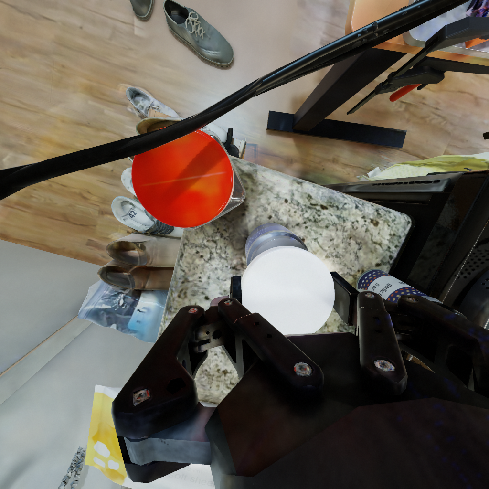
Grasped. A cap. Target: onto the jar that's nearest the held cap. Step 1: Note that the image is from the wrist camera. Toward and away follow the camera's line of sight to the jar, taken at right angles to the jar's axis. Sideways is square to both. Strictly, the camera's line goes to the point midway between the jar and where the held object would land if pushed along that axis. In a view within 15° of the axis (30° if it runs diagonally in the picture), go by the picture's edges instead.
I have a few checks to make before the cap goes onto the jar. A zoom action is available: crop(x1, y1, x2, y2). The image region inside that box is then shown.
crop(190, 180, 370, 360)
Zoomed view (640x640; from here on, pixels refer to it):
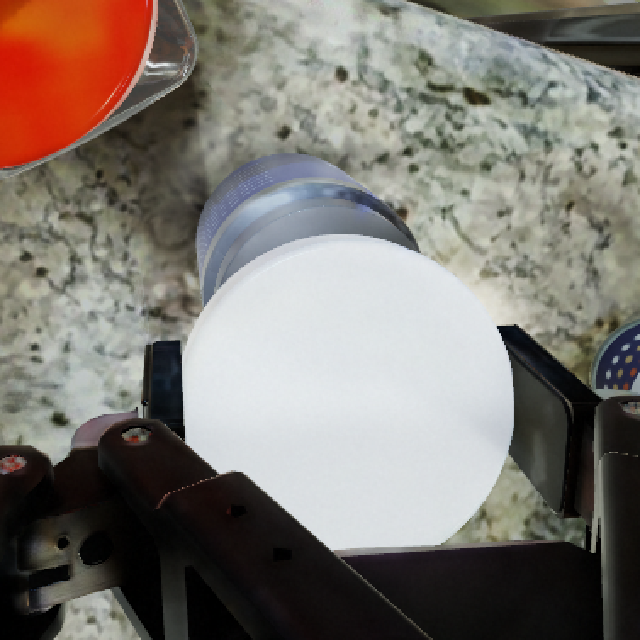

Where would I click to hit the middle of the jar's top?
x=324, y=312

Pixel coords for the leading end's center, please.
x=336, y=393

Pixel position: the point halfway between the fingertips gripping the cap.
x=326, y=367

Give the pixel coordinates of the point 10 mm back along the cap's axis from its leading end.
x=347, y=407

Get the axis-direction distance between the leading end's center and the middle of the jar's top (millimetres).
47.0 mm

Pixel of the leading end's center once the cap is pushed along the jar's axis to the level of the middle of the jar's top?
x=298, y=315

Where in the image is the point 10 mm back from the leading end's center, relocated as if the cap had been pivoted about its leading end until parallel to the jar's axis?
x=348, y=417

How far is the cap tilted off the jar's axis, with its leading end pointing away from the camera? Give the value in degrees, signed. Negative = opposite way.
10

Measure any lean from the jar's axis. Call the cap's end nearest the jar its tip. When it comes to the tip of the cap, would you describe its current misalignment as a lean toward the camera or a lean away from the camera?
Away
